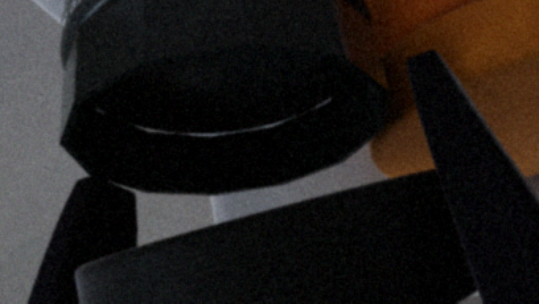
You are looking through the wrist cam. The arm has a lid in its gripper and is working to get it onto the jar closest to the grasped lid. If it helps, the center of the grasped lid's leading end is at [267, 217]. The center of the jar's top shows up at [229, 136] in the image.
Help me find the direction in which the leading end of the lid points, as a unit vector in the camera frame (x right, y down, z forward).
[-0.25, -0.93, 0.26]
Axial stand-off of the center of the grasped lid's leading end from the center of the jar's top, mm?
16 mm
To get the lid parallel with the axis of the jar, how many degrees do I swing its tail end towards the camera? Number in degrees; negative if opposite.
16.1
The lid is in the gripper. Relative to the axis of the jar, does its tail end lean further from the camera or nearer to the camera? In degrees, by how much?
Further, 16.1 degrees
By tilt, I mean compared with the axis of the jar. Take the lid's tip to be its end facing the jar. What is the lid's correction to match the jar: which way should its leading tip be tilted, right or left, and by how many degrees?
Right, 7.8 degrees
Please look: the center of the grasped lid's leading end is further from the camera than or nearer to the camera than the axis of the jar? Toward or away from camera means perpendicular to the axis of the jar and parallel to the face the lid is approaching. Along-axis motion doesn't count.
Further
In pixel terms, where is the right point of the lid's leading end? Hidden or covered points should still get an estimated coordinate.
[444, 169]
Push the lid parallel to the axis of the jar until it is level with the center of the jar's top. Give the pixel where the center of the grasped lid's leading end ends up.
[257, 140]
